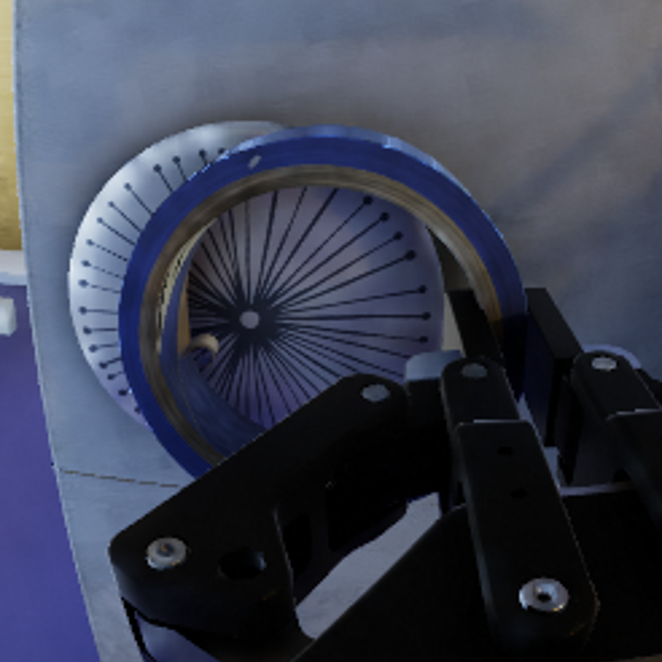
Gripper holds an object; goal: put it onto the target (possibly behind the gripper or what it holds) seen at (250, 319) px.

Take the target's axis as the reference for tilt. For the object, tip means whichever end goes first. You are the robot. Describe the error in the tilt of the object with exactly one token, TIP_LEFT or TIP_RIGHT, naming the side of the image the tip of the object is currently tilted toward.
TIP_RIGHT

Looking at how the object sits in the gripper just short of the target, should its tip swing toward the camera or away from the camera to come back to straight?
Its tip should swing 6° toward the camera.

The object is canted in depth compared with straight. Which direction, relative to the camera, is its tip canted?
Away from the camera

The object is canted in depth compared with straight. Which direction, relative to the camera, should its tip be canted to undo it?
Toward the camera

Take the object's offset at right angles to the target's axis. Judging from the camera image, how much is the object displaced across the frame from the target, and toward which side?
18.9 mm toward the right

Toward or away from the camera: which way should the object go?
Away from the camera

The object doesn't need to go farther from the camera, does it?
Yes, it does.

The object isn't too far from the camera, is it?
No, it isn't.
